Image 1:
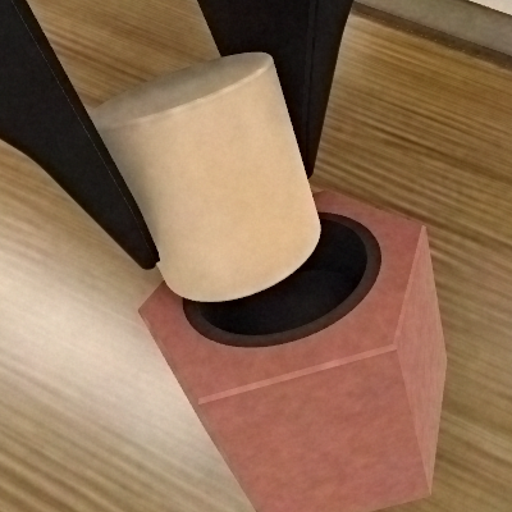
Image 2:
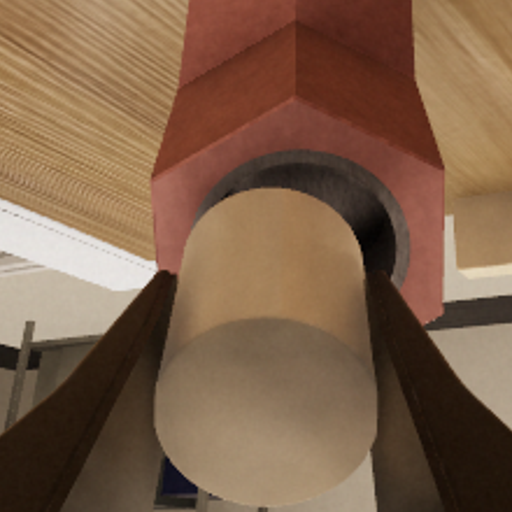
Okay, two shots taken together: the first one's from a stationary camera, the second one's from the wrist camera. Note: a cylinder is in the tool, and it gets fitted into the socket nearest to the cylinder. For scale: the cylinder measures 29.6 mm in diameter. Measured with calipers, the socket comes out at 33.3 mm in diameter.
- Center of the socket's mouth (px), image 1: (278, 267)
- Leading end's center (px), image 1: (241, 245)
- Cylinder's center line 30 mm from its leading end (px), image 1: (178, 87)
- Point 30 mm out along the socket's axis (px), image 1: (225, 120)
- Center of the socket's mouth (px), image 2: (300, 251)
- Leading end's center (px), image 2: (273, 267)
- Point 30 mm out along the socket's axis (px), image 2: (302, 382)
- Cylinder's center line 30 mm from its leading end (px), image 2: (266, 413)
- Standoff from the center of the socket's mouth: 7.2 mm
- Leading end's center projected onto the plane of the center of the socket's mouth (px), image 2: (274, 241)
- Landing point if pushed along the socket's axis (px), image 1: (253, 275)

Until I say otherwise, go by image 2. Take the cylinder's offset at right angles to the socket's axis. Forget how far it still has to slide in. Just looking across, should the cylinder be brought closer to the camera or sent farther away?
farther away

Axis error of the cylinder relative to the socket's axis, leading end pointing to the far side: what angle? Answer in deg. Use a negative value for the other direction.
0

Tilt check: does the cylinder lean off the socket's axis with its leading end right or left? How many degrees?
Right, 1 deg

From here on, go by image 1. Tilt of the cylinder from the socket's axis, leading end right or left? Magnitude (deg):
0 deg
